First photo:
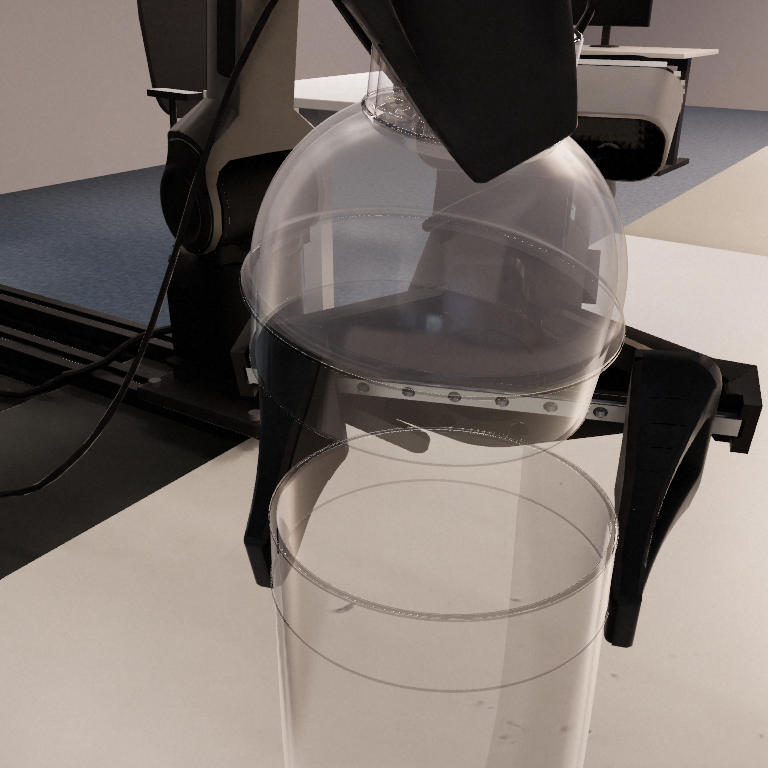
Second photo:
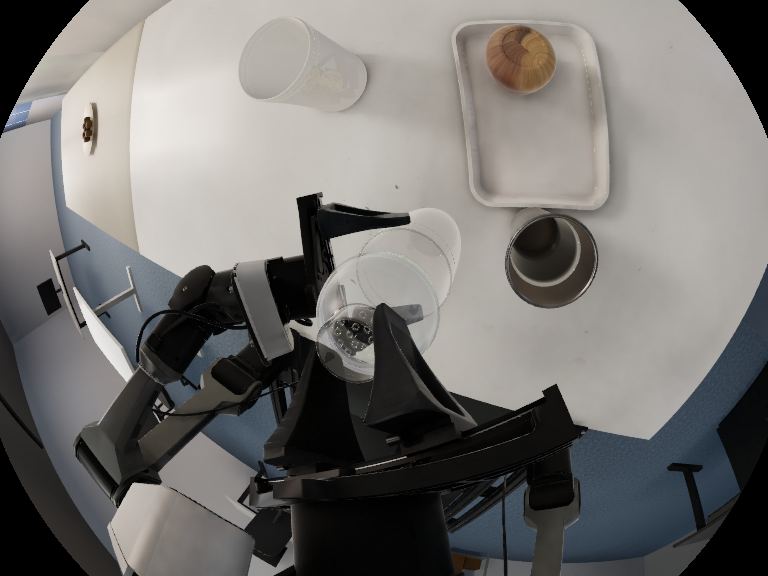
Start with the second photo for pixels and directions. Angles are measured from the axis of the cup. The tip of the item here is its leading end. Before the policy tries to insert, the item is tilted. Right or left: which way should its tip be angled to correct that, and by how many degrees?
Right, 5 degrees
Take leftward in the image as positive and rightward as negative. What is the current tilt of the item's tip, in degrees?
5°
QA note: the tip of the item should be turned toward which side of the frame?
Right
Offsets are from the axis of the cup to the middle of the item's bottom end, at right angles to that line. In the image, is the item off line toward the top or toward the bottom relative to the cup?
Toward the bottom
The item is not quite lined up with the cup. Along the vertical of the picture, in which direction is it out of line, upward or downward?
Downward
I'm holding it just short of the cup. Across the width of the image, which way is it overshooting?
To the left.
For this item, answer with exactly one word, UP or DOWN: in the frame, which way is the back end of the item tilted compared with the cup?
UP
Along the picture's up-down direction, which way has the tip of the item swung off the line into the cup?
Downward
